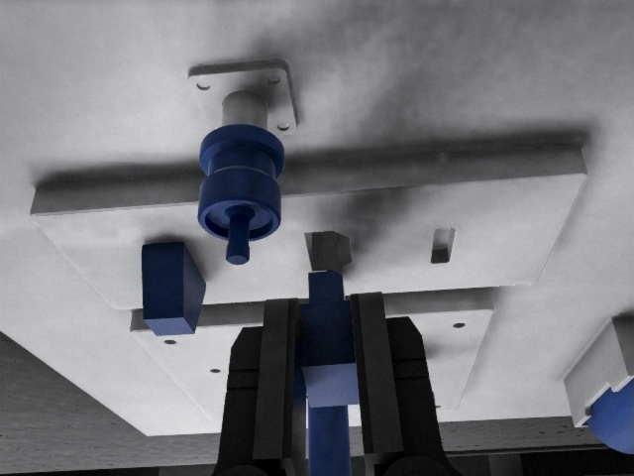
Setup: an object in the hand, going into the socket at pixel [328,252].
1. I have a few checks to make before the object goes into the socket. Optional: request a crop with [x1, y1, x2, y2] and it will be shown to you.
[190, 180, 480, 470]
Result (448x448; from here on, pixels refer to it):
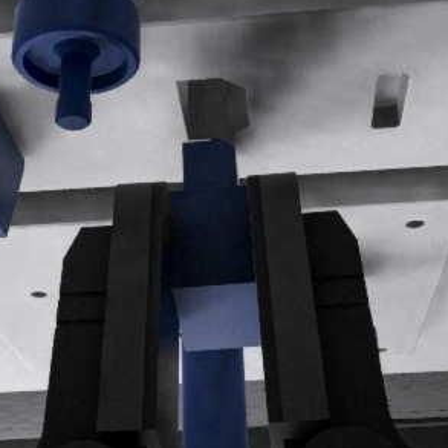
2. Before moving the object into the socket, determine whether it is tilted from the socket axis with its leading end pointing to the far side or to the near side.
far side
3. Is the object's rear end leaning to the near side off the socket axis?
yes
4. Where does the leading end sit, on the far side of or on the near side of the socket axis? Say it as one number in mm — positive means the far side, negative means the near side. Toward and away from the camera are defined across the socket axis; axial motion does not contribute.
10.4
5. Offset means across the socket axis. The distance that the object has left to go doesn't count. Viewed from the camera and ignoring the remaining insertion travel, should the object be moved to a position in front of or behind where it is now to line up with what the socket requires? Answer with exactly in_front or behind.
in_front
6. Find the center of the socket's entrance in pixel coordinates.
[214, 111]
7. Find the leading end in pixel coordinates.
[212, 170]
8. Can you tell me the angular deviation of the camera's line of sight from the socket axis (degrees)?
60
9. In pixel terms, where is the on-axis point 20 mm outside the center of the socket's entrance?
[218, 232]
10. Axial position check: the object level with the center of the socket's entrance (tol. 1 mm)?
no
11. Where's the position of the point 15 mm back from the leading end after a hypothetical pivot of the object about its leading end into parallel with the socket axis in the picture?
[215, 258]
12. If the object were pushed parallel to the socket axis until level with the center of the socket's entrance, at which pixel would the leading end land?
[211, 143]
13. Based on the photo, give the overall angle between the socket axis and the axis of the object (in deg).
8
